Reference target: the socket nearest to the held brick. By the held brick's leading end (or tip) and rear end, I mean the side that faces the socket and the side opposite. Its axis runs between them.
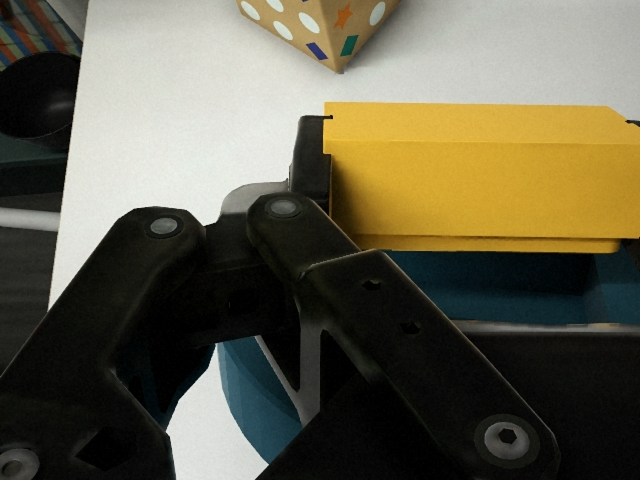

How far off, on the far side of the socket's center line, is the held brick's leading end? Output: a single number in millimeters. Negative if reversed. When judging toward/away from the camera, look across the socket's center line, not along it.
-10
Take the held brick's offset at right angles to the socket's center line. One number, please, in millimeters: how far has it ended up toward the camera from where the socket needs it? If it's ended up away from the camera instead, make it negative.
+10 mm
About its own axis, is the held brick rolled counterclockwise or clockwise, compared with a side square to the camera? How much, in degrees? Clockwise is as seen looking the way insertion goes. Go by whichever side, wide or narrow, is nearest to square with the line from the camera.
Counterclockwise, 12°
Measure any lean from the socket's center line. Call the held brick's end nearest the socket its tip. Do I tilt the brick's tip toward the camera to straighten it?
No.
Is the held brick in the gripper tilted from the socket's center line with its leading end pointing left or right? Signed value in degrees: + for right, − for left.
1
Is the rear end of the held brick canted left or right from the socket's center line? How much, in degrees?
Left, 1°
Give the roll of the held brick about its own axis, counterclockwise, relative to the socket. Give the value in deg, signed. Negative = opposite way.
9
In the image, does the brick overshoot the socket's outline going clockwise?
No.
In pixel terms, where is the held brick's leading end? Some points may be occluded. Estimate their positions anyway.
[468, 227]
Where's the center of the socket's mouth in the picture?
[464, 276]
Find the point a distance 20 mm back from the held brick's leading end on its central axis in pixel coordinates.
[477, 139]
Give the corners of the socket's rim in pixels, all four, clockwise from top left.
[342, 229], [593, 251], [612, 333], [322, 303]
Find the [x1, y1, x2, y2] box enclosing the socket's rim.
[322, 229, 612, 333]
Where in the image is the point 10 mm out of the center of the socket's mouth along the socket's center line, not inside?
[468, 242]
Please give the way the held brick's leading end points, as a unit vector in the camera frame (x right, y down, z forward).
[-0.01, 0.92, 0.39]
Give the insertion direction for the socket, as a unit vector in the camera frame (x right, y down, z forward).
[0.01, 0.84, 0.54]
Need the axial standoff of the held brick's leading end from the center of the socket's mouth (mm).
20 mm
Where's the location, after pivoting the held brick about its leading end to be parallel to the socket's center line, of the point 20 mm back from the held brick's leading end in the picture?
[478, 145]
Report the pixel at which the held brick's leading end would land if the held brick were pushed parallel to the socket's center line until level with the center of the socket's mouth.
[459, 301]
